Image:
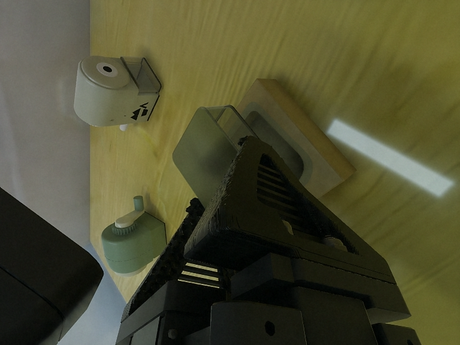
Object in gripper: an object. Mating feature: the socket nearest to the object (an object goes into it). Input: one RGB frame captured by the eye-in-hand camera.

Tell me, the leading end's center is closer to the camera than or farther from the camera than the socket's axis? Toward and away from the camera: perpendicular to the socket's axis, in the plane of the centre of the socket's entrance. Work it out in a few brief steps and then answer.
Leading end at (236, 162), socket at (259, 160)
Gap along the axis ≈ 32.2 mm
Pushed straight in, it lands at (264, 152)
Its miss has a component of 7.4 px closer to the camera
Scale that way ≈ 1.09 px/mm
Offset = 7.4 / 1.09 = 6.8 mm
Final answer: Closer
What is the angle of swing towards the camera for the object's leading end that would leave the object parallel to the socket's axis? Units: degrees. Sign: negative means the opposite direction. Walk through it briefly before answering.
If it were straight, the object would be seen about 42° from end-on
It's seen about 41° from end-on
Its tail end leans 42 - 41 = 1° closer to the camera, so its leading end points farther from the camera
Final answer: 1
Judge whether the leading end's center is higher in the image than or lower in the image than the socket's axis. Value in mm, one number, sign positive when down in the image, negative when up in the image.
-3.9
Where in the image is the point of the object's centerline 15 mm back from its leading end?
(221, 167)
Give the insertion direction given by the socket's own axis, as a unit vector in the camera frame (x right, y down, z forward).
[0.66, -0.25, 0.71]
